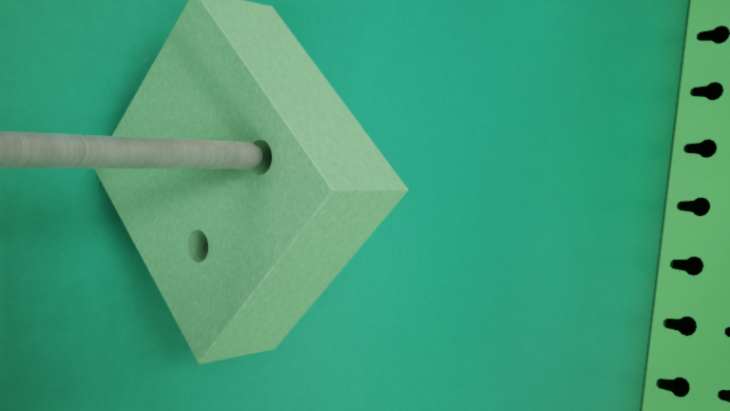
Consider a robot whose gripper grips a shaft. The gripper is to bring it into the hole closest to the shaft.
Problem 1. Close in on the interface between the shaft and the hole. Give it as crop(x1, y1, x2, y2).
crop(180, 140, 320, 280)
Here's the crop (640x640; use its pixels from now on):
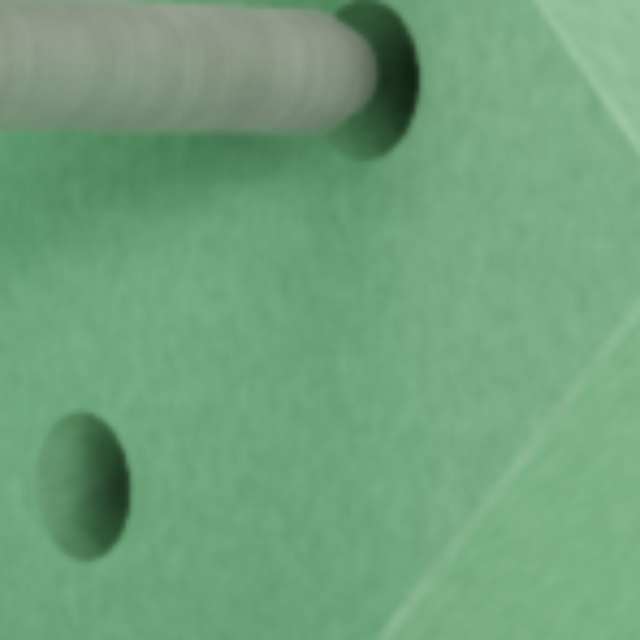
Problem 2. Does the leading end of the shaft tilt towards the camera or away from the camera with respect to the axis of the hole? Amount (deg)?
9 degrees away
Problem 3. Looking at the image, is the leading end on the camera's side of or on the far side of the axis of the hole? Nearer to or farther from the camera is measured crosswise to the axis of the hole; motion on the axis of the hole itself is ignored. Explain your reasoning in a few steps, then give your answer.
Leading end at [345, 72], hole at [364, 80]
Gap along the axis ≈ 2.3 mm
Pushed straight in, it lands at [371, 73]
Its miss has a component of 6.6 px towards the camera
Scale that way ≈ 10.16 px/mm
Offset = 6.6 / 10.16 = 0.6 mm
Answer: Camera's side
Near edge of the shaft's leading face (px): [384, 73]
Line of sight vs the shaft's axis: 39 degrees
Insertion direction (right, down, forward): [0.65, -0.02, 0.76]
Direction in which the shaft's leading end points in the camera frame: [0.52, -0.03, 0.85]
